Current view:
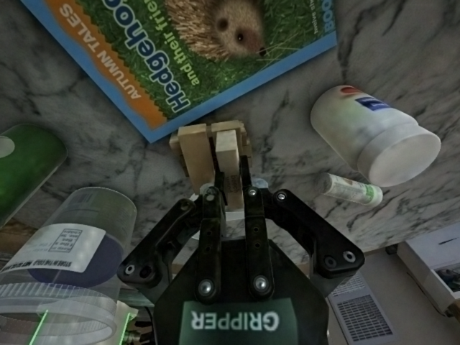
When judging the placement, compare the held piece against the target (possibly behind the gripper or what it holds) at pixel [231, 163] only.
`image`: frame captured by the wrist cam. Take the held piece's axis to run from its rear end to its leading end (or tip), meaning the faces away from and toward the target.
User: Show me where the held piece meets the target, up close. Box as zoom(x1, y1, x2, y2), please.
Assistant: zoom(160, 90, 290, 220)
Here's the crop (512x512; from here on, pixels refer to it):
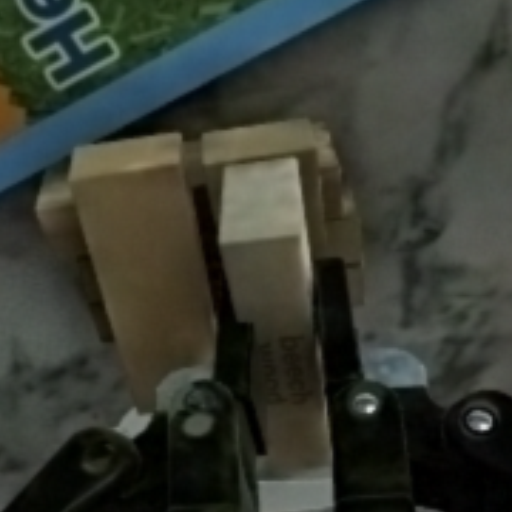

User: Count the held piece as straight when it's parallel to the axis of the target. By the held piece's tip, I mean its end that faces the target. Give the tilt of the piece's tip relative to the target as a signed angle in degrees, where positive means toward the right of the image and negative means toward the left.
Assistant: +7°

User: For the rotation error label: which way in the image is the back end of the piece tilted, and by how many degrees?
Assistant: Left, 7°

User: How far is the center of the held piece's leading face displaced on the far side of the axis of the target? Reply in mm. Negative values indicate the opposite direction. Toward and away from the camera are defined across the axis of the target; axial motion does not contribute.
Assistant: -4

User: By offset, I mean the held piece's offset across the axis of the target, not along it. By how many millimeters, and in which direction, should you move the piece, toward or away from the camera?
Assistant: 4 mm away from the camera

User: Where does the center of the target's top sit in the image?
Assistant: (280, 291)

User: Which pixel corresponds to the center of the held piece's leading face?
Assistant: (282, 293)

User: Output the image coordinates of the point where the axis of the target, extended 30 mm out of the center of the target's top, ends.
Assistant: (294, 373)

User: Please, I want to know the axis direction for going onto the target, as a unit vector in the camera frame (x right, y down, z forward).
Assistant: [-0.10, -0.64, 0.77]

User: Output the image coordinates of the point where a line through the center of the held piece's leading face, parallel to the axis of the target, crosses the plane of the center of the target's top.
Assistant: (279, 276)
